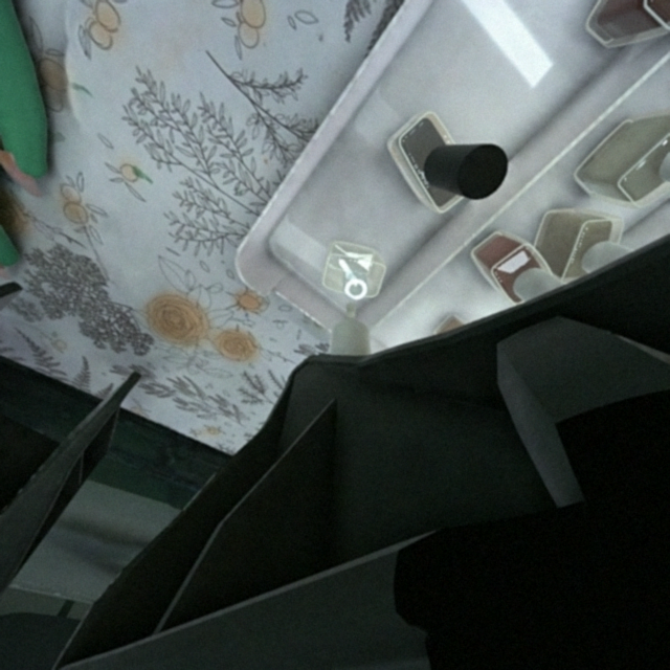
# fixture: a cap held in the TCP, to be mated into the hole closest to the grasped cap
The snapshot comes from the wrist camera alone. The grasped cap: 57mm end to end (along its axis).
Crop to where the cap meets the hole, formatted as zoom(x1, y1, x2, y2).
zoom(310, 250, 420, 360)
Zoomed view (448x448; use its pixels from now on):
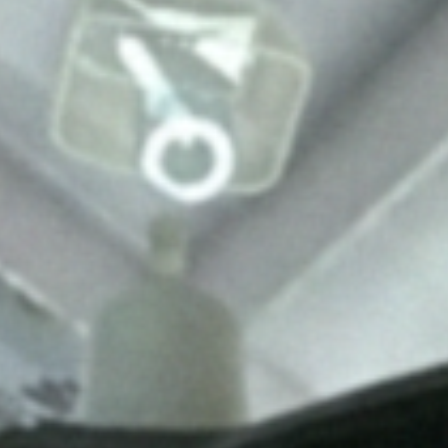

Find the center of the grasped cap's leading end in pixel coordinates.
(168, 217)

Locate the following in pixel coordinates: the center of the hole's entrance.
(187, 160)

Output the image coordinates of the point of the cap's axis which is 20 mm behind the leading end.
(166, 311)

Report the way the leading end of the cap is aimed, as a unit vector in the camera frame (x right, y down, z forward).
[0.06, -0.56, 0.83]

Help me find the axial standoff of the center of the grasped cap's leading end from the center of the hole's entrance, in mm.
3.0

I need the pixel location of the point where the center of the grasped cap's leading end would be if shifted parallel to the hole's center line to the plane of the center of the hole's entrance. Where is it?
(167, 206)

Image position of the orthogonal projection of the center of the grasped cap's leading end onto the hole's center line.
(189, 171)

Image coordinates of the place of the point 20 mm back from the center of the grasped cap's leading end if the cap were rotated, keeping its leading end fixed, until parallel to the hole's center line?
(177, 306)

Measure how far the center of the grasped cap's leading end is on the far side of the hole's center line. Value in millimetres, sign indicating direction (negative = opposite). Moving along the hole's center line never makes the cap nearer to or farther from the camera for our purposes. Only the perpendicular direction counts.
5.4

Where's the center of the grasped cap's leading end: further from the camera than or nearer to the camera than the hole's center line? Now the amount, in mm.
5.4 mm further

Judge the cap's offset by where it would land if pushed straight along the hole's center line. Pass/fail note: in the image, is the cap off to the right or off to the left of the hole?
Off to the left
